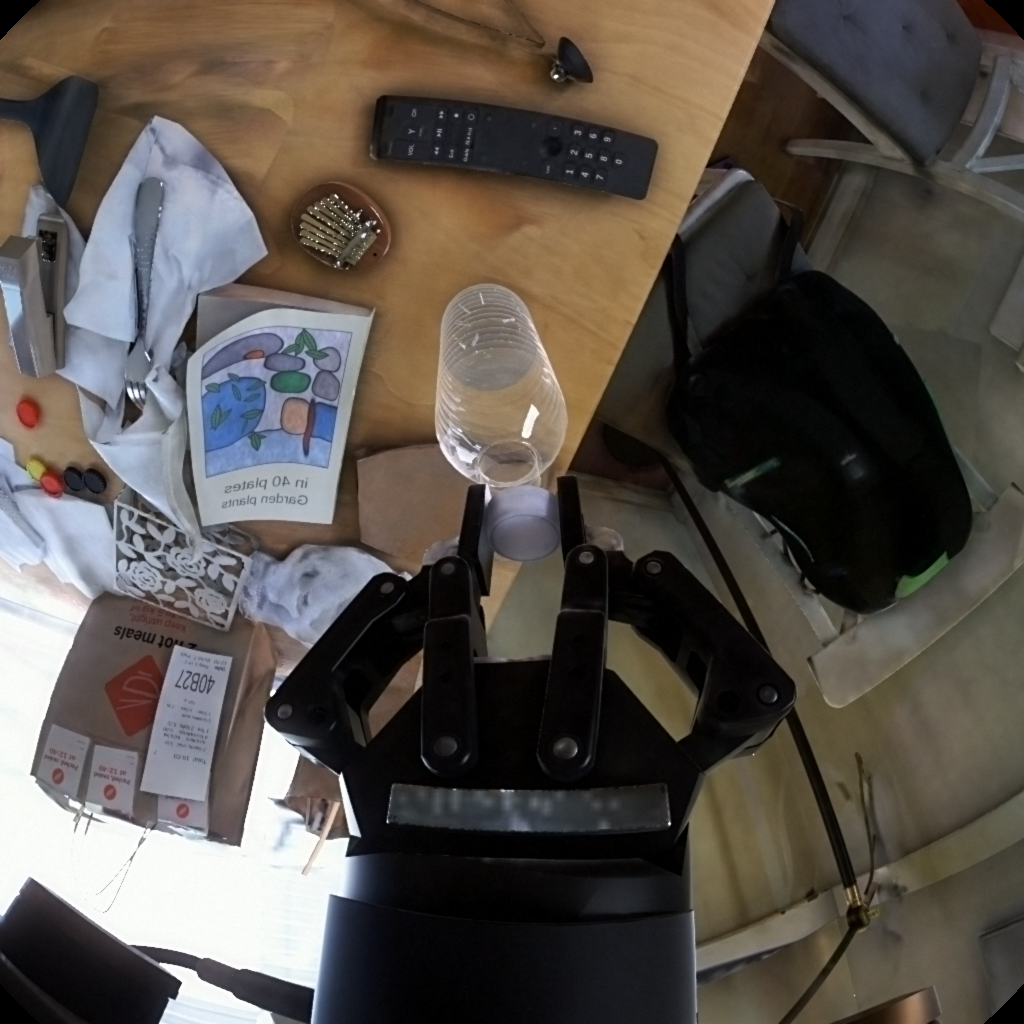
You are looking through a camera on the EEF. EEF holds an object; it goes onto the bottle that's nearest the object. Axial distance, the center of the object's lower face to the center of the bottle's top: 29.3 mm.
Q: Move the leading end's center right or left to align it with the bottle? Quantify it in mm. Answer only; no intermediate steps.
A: 3.3 mm left
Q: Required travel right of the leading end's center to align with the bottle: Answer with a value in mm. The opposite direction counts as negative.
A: -3.3
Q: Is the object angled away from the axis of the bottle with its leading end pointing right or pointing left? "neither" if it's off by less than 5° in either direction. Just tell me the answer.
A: right
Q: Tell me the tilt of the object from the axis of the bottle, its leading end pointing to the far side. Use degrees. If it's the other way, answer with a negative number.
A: -2
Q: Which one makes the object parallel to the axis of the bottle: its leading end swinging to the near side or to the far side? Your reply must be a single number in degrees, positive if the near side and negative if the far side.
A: -2
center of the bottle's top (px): [508, 468]
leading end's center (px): [524, 514]
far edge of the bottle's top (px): [513, 494]
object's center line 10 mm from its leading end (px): [524, 534]
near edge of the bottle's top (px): [503, 440]
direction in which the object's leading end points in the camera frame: [0.03, -0.70, 0.71]
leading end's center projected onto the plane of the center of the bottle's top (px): [516, 466]
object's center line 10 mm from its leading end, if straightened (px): [528, 533]
